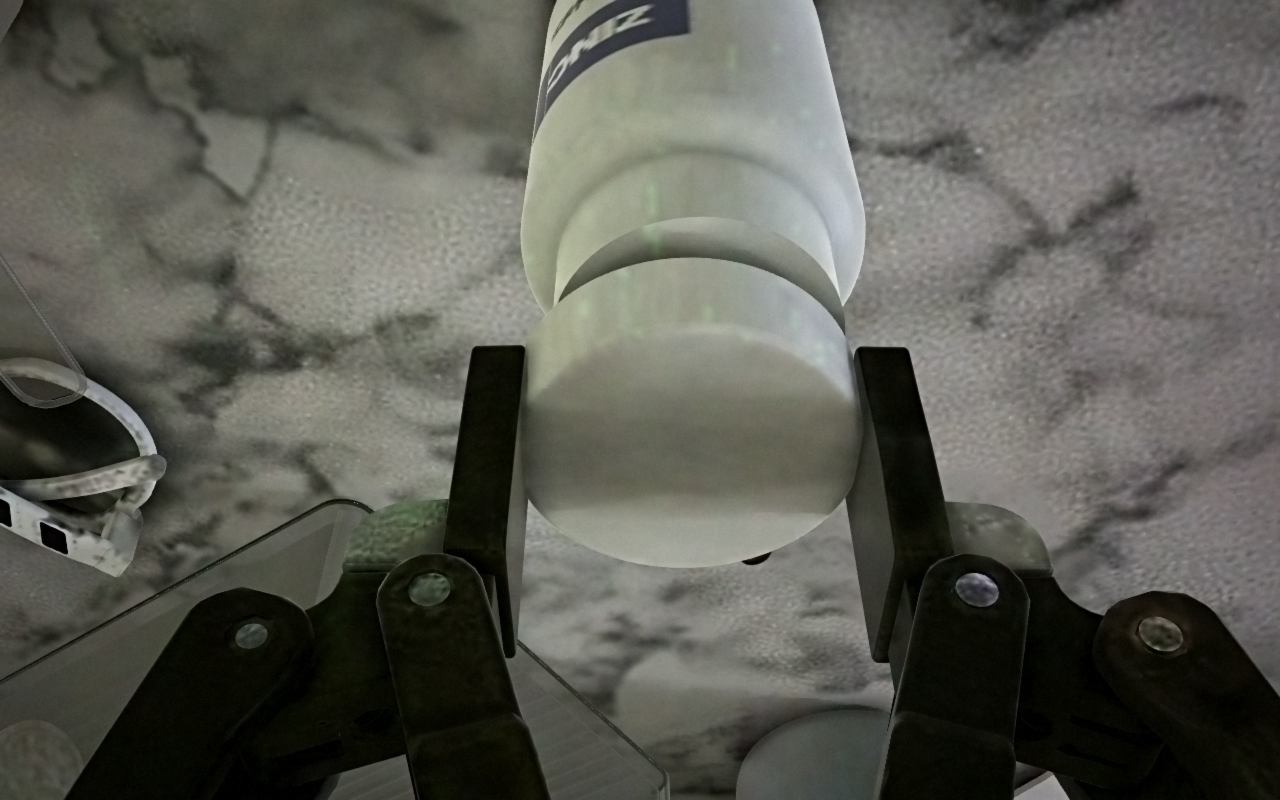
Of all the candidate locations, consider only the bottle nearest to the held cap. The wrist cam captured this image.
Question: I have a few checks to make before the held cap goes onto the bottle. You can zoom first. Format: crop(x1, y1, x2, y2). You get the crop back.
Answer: crop(350, 20, 940, 610)
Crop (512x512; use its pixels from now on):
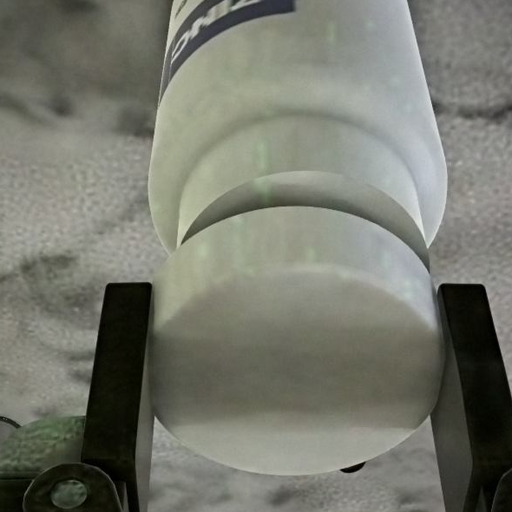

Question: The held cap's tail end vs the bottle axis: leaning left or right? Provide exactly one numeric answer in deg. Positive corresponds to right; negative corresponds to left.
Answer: 0

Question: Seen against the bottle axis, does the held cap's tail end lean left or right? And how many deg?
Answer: 0 deg

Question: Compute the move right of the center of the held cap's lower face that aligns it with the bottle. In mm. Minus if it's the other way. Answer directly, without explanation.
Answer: 2.1

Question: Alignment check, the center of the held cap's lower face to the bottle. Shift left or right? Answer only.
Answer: Right

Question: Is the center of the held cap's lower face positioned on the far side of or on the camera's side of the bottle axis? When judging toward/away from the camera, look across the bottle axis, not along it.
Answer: Far side

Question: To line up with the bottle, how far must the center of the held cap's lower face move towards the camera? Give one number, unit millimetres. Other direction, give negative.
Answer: 5.8

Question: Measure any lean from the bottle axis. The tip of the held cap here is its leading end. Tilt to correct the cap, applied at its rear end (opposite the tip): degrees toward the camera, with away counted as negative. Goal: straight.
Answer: 4°

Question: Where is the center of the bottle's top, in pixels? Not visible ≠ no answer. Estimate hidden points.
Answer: (302, 280)

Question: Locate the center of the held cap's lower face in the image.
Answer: (291, 320)

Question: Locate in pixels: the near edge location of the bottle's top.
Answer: (297, 170)

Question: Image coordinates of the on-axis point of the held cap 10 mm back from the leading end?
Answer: (293, 365)

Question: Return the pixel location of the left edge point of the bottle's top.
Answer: (174, 286)

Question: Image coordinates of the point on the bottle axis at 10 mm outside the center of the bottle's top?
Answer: (304, 319)

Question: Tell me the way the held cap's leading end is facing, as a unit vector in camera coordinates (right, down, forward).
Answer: [-0.01, -0.69, 0.72]

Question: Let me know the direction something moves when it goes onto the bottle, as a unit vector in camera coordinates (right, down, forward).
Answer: [0.00, -0.63, 0.77]

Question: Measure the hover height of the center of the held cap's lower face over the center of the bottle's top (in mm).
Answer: 3.0 mm

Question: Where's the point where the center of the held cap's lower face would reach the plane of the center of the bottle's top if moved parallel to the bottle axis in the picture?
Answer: (290, 309)

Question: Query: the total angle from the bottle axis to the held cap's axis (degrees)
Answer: 4 deg
